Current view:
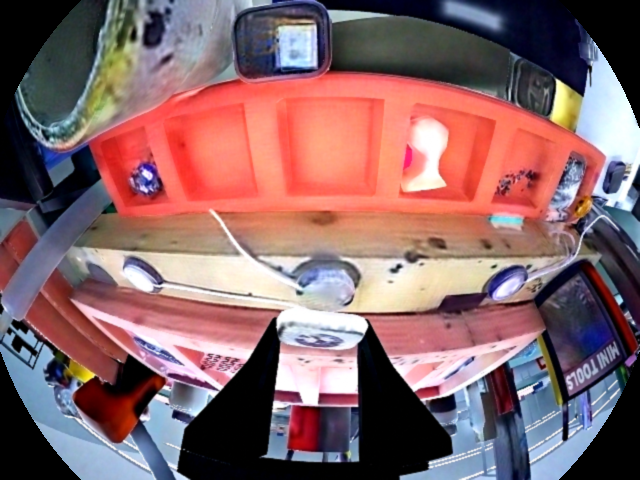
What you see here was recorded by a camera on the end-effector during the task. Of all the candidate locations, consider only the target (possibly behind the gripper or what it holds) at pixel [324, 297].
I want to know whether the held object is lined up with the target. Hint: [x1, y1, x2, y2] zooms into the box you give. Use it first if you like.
[260, 250, 380, 370]
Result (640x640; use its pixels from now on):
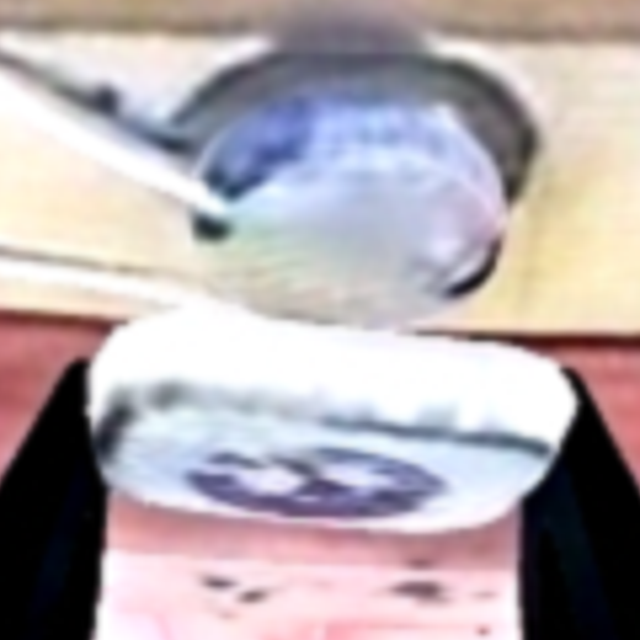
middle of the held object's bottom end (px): (322, 387)
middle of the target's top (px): (343, 255)
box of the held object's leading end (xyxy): [106, 287, 585, 455]
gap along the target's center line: 0.0168 m
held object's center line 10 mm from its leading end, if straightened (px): (318, 475)
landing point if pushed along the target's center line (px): (327, 253)

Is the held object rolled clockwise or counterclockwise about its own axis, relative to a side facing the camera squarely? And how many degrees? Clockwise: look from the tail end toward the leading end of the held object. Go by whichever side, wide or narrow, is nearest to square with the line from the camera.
clockwise, 9°

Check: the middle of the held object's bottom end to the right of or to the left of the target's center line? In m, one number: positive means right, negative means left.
-0.0017

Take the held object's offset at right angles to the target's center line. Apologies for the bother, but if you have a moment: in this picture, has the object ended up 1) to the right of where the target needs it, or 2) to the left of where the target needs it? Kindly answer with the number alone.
2

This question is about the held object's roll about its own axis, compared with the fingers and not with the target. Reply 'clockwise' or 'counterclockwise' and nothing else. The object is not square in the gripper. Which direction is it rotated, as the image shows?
clockwise

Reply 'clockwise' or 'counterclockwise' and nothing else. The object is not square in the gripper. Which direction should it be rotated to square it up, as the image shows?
counterclockwise

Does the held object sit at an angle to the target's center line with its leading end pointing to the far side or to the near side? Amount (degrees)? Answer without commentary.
near side, 8°

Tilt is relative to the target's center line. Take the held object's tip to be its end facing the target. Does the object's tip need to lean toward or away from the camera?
It needs to lean away from the camera.
